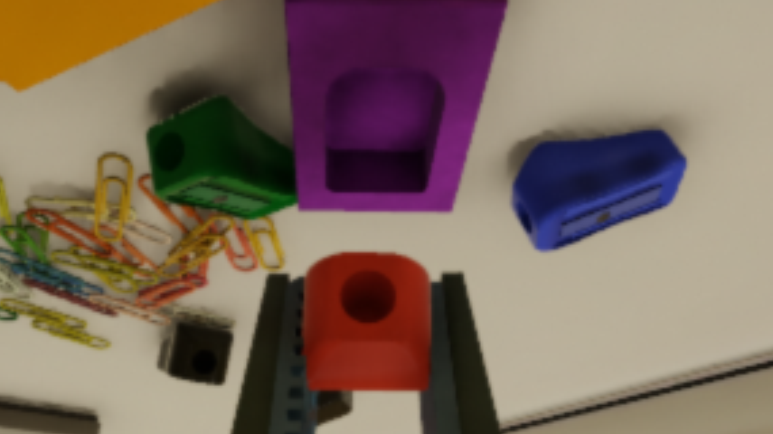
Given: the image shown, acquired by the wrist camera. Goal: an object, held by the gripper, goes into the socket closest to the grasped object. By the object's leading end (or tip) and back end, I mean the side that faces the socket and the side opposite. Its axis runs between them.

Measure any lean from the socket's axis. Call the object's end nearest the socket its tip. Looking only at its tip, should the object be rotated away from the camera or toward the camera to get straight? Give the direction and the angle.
Away from the camera, 7°

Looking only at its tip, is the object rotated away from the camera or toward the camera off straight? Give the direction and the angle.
Toward the camera, 7°

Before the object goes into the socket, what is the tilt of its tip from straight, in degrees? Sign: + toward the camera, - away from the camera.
+7°

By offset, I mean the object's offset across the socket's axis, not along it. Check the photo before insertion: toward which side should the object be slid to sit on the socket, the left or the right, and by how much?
The right, 3 mm

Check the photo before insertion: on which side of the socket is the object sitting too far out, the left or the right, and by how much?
The left, 3 mm

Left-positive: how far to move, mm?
-3 mm

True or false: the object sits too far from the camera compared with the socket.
False

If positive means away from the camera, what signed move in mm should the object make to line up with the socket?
+2 mm

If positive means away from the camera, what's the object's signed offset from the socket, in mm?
-2 mm
